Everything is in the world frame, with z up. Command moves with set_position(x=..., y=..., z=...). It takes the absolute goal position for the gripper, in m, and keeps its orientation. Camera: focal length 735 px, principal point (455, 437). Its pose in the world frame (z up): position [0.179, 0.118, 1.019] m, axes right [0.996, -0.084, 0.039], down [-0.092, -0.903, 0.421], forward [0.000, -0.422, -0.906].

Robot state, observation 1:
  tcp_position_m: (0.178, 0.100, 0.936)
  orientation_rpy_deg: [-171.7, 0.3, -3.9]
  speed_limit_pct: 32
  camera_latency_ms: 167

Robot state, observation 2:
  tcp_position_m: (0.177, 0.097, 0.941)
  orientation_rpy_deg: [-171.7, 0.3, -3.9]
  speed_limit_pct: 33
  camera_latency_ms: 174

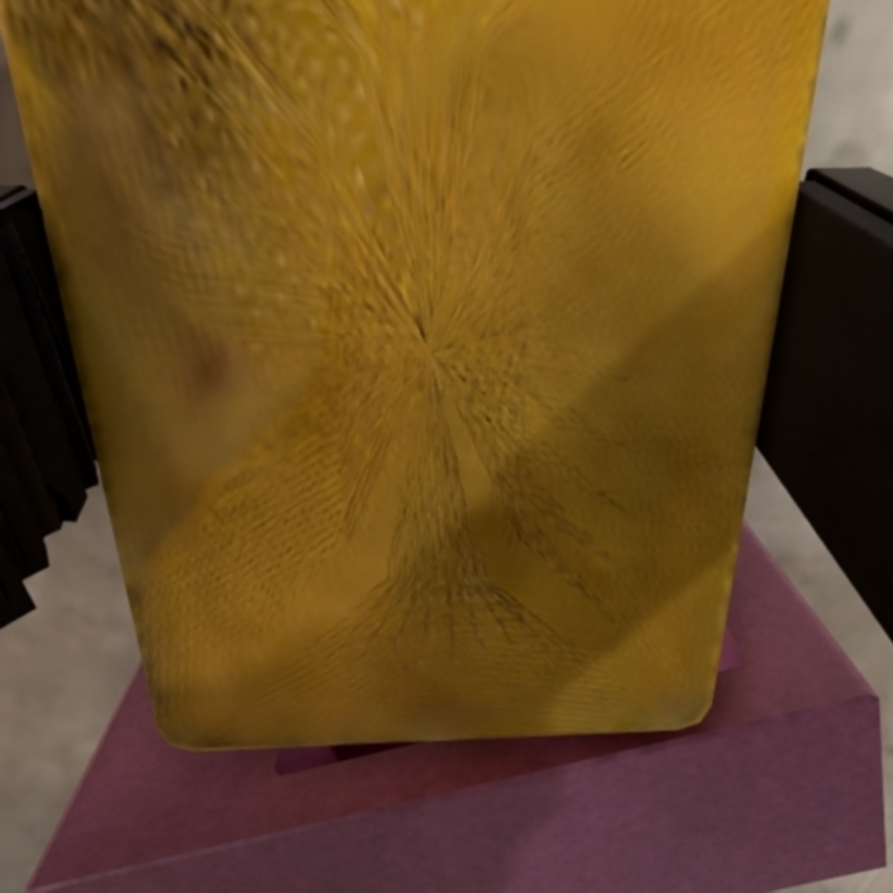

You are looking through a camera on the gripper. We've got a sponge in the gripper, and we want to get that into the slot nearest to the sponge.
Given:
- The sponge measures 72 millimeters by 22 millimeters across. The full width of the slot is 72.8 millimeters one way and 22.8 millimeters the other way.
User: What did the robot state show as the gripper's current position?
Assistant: (0.177, 0.097, 0.941)

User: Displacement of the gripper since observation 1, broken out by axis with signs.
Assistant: (-0.001, -0.003, 0.005)
